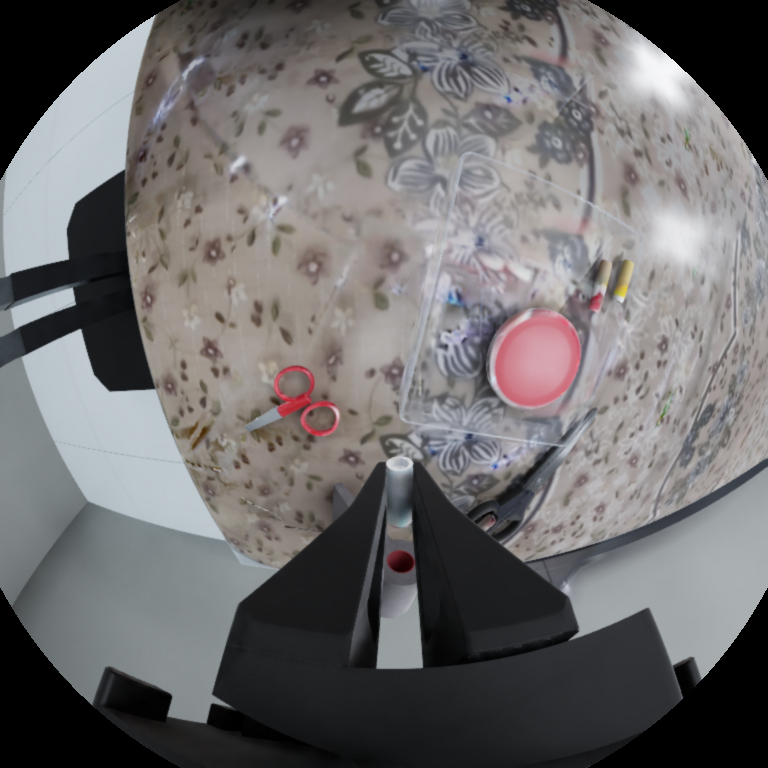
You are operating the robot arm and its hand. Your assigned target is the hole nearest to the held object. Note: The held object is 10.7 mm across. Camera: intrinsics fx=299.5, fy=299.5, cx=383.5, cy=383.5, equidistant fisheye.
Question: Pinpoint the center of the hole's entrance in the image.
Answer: (401, 561)

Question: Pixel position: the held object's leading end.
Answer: (399, 520)

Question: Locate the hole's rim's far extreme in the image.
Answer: (403, 551)

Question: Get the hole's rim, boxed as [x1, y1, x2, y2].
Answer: [388, 551, 413, 572]

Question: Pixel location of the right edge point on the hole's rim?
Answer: (413, 564)

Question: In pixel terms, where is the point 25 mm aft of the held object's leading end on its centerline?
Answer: (399, 470)

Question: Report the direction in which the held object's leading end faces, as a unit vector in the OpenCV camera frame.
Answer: [0.02, 0.94, 0.33]

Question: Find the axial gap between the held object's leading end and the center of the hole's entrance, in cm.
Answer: 2.37 cm

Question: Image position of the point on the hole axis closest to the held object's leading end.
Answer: (411, 530)

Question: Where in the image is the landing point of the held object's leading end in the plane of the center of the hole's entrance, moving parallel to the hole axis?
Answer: (390, 551)

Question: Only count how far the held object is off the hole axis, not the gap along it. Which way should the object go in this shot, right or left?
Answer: It should go right.

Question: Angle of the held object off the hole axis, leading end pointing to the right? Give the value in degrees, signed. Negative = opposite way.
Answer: 10

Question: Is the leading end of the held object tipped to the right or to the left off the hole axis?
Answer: right

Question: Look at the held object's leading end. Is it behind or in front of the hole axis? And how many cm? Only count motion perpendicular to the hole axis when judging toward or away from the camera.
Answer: behind, 0.38 cm

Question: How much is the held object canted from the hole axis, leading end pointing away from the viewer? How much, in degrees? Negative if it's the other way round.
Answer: -3

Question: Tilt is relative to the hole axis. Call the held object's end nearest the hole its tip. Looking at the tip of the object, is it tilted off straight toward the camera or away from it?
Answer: Toward

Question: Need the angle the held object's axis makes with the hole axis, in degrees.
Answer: 10°
